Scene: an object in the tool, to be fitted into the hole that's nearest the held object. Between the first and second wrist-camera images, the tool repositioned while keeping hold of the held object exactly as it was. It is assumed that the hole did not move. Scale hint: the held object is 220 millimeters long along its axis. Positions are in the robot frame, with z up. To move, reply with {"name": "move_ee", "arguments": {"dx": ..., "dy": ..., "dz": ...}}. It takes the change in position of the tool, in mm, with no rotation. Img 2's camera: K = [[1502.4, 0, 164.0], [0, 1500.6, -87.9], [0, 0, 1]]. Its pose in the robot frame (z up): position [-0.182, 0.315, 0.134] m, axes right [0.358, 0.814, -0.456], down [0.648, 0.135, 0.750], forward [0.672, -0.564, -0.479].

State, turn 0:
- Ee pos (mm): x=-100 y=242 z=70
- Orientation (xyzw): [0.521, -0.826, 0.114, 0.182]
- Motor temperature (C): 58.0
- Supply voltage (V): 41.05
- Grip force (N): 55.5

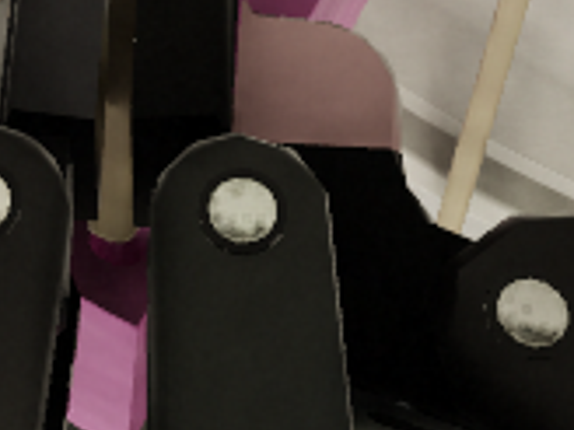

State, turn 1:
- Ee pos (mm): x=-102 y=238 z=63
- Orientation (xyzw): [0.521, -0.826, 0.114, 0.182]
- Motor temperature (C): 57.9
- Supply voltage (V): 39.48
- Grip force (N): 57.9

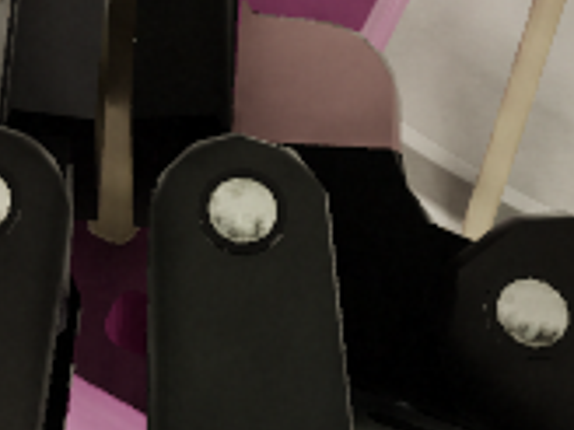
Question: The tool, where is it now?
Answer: x=-102 y=238 z=63
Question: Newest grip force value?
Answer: 57.9 N
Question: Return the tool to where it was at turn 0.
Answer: {"name": "move_ee", "arguments": {"dx": 2, "dy": 4, "dz": 7}}
